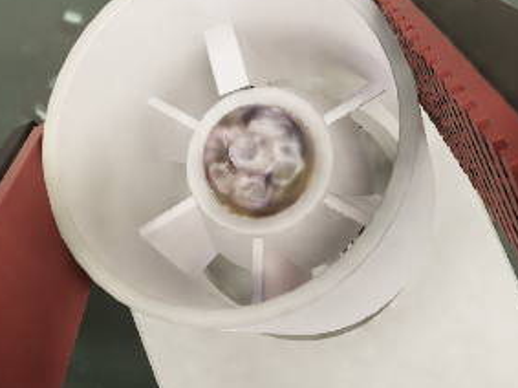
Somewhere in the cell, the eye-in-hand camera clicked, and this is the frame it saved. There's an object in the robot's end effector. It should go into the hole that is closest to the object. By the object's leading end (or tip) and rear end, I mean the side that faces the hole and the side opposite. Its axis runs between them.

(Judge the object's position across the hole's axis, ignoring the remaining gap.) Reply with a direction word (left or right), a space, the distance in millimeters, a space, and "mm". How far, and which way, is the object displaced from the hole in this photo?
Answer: left 1.3 mm

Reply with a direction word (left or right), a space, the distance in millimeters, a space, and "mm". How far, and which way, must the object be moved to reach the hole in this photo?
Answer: right 1.3 mm

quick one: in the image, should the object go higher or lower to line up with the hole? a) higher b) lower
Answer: b

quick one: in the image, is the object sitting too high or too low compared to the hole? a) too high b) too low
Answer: a

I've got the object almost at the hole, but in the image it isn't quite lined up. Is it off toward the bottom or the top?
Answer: top

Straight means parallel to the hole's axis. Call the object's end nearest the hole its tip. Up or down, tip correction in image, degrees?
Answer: Up 12.2°

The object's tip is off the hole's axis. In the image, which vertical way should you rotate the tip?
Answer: Up

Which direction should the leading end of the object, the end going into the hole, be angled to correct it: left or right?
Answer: left
